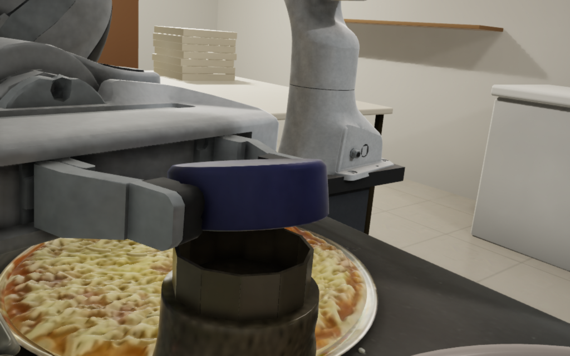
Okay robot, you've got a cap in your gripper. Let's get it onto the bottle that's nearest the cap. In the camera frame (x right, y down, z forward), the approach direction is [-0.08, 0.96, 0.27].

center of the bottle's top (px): (244,245)
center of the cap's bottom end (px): (249,217)
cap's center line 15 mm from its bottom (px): (248,176)
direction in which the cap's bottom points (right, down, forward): [0.03, 1.00, 0.07]
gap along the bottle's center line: 10.0 mm
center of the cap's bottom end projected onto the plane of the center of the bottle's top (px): (248,243)
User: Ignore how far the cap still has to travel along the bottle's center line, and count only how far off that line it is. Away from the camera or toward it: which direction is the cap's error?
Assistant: Away from the camera.
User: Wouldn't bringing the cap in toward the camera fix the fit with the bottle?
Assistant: Yes
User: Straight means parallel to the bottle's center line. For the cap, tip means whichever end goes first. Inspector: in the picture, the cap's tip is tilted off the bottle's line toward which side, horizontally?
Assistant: Right
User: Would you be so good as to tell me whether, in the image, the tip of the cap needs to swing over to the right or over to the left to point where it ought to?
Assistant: It needs to swing 6° over to the left.
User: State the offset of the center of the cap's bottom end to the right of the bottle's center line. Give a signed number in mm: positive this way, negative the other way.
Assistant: 1.4
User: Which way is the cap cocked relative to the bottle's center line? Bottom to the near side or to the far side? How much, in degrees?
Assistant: 12° to the near side
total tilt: 13°
